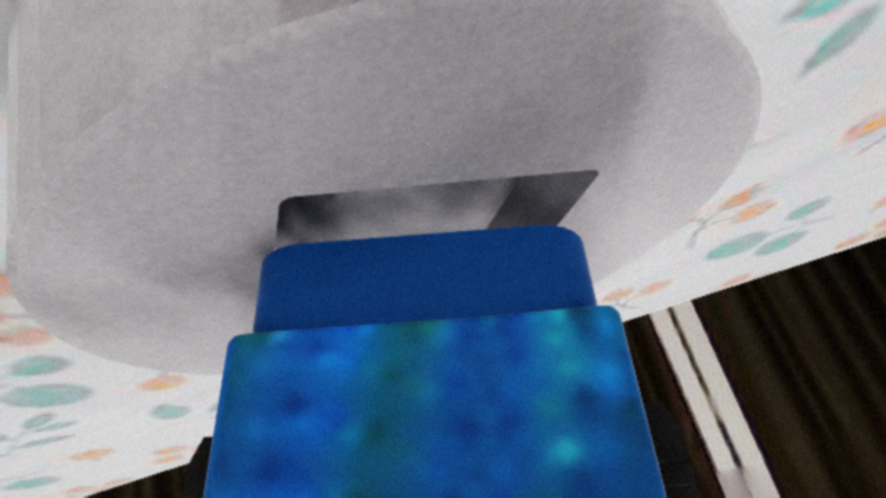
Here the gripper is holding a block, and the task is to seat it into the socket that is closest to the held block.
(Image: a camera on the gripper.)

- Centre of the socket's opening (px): (417, 260)
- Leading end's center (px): (430, 316)
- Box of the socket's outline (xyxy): [266, 168, 605, 333]
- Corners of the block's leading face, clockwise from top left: (249, 246), (589, 219), (557, 365), (321, 383)
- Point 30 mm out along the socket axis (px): (455, 395)
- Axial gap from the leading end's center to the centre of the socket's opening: 12.6 mm
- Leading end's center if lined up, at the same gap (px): (432, 314)
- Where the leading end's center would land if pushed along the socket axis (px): (415, 263)
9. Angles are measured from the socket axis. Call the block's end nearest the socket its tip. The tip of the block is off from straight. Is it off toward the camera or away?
away
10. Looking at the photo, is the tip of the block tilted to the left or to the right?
To the right.
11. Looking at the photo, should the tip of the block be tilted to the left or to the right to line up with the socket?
To the left.
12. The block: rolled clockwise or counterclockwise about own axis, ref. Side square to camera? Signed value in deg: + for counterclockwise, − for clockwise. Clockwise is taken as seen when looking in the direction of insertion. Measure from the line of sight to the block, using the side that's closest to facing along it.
3
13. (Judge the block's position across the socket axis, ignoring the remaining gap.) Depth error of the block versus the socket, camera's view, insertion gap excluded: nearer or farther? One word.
farther
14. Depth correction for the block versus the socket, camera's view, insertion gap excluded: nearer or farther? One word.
nearer
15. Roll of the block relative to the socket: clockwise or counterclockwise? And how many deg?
Counterclockwise, 17 deg
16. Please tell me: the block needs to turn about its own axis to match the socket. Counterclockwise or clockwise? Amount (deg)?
Clockwise, 17 deg
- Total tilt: 16 deg
